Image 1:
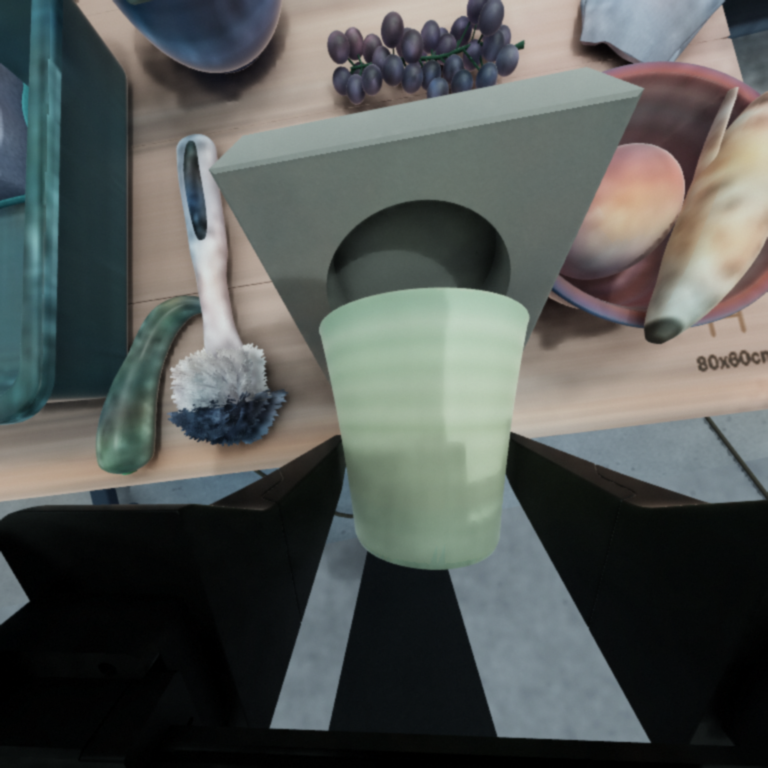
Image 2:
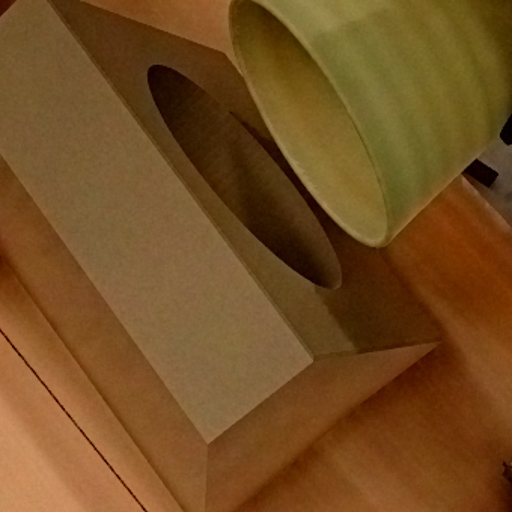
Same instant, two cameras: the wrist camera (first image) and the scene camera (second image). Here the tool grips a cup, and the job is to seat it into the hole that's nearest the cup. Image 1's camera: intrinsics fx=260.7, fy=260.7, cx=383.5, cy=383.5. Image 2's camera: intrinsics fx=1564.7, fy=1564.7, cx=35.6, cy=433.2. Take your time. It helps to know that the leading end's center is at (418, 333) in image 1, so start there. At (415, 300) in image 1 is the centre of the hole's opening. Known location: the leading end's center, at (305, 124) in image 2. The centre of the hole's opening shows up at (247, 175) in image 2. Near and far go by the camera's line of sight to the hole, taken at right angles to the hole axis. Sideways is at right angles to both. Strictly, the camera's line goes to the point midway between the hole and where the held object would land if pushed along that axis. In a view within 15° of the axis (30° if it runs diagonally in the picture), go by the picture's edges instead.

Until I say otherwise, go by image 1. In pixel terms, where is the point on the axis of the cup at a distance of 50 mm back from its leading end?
(422, 457)
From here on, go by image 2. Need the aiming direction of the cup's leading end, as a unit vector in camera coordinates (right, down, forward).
[-0.85, 0.53, -0.02]
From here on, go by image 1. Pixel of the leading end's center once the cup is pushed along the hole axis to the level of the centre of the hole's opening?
(415, 299)
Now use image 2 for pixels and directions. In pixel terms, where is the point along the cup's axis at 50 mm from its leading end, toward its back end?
(459, 29)
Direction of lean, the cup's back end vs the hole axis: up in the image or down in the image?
down
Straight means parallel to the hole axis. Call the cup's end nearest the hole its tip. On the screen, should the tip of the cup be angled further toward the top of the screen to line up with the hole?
No
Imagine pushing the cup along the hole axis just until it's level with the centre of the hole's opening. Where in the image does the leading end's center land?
(246, 175)
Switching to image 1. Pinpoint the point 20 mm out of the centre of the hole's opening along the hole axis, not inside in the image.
(418, 331)
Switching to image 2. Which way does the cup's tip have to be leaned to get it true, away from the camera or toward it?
Away
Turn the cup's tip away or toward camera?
away
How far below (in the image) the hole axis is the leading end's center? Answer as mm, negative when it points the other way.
0
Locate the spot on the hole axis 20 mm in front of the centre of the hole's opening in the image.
(302, 127)
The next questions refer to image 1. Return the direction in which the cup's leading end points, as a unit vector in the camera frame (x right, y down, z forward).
[-0.01, -0.99, 0.12]
